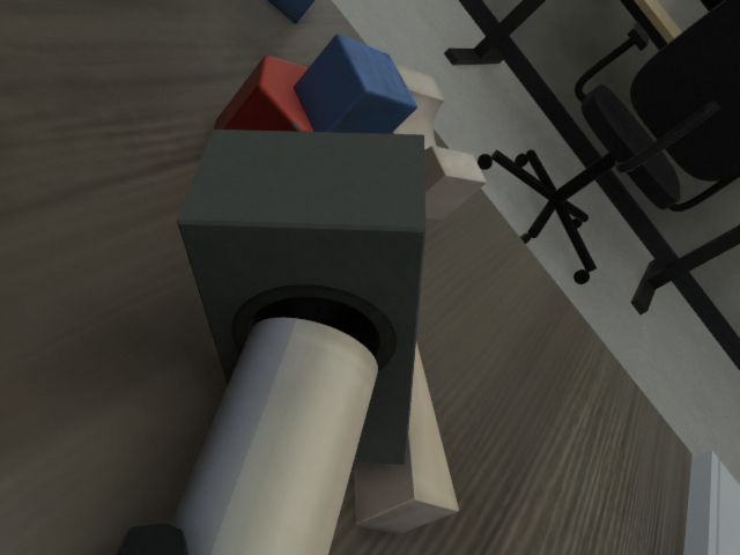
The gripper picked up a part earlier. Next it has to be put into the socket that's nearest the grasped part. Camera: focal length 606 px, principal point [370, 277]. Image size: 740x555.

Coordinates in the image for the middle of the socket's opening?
[314, 340]
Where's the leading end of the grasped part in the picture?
[314, 350]
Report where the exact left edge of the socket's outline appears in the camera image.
[247, 331]
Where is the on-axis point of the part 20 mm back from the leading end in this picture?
[285, 435]
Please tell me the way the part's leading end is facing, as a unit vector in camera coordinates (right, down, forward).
[0.25, -0.81, 0.53]
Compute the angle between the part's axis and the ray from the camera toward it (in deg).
66
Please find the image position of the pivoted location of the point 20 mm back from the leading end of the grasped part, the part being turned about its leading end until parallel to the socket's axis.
[303, 431]
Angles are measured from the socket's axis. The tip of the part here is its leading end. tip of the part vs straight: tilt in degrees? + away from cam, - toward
-12°
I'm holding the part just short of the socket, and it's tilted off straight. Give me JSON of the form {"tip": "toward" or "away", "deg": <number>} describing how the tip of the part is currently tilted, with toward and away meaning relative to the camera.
{"tip": "toward", "deg": 12}
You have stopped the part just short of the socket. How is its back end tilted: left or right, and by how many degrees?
Left, 10°
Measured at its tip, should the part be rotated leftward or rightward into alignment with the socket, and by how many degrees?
Leftward, 10°
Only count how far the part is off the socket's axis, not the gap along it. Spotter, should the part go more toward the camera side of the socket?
No
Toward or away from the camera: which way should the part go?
Away from the camera
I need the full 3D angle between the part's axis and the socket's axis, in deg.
15
